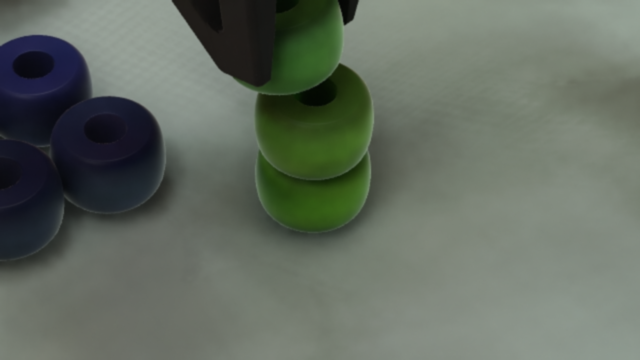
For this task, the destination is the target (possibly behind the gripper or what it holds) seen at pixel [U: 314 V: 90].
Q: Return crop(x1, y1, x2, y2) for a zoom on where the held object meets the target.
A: crop(200, 0, 510, 310)
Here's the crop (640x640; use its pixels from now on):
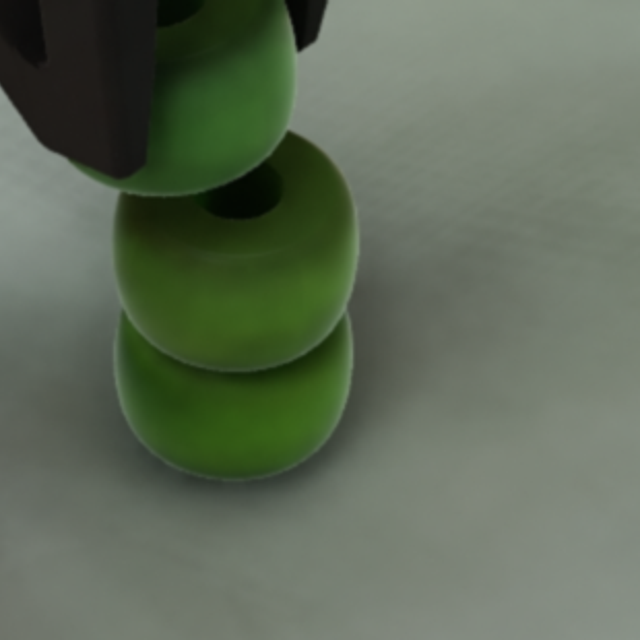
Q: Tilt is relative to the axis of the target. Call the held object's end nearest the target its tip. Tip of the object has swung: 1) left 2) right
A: 2
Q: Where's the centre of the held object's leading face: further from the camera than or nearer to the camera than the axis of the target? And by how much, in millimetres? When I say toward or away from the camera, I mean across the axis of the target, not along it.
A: nearer, 0.3 mm
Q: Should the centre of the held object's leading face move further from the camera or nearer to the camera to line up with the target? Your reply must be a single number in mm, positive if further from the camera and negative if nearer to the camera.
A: 0.3
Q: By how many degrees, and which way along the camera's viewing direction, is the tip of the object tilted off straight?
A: 4° toward the camera
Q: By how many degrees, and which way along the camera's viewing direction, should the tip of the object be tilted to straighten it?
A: 4° away from the camera
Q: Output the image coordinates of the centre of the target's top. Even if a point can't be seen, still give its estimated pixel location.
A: (236,186)
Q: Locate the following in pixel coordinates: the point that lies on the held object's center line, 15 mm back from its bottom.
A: (161,23)
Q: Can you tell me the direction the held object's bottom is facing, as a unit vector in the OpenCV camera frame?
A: [0.09, 0.73, 0.67]
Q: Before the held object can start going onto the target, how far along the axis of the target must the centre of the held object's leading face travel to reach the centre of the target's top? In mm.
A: 8.6 mm
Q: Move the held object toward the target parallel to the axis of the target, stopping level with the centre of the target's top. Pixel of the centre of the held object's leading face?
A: (174,187)
